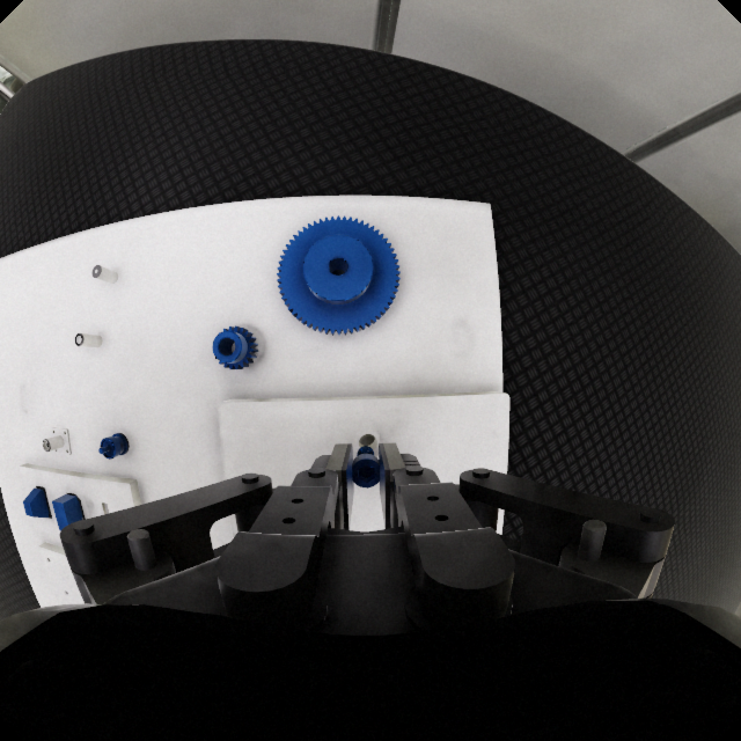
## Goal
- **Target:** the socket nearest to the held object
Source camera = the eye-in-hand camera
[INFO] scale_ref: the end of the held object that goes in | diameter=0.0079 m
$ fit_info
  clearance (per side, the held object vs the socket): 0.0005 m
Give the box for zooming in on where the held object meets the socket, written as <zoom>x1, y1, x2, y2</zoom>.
<zoom>310, 390, 430, 510</zoom>
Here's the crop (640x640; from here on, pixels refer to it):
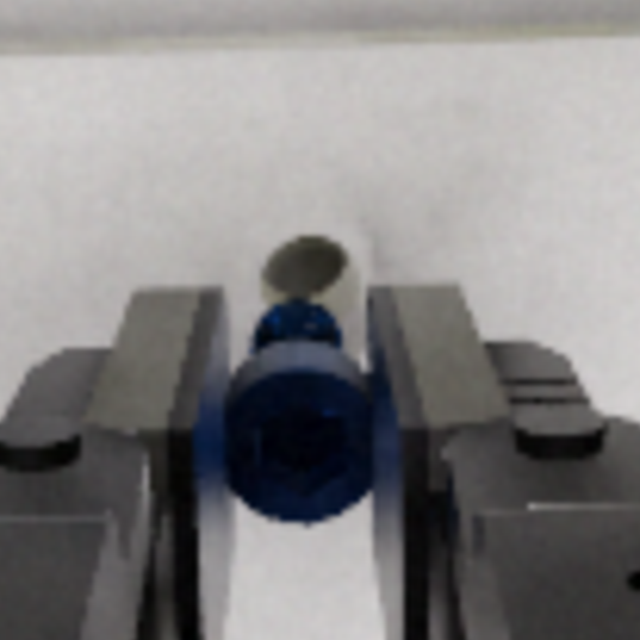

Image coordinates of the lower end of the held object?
[297, 340]

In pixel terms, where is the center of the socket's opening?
[310, 284]

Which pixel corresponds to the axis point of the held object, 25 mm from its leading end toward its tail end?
[300, 436]

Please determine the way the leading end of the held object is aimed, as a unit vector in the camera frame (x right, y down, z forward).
[-0.02, -0.05, 1.00]

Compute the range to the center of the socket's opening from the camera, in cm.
17.3 cm

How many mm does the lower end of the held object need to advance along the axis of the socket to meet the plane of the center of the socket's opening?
Can't tell exactly when looking along the axis: about 3 to 21 mm. A look from the side would help.

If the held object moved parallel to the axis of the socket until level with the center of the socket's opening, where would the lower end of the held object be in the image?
[290, 316]

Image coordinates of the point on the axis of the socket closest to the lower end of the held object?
[318, 307]

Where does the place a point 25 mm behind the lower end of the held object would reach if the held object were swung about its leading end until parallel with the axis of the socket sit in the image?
[318, 425]

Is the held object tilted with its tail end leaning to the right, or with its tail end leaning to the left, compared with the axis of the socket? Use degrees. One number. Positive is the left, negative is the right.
3.1

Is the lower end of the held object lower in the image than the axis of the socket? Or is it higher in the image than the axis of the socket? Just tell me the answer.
Lower

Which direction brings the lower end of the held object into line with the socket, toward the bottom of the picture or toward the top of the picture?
Up

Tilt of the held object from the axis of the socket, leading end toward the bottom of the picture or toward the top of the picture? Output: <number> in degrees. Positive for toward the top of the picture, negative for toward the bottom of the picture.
1.9

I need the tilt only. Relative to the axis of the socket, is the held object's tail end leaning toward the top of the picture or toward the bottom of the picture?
Down
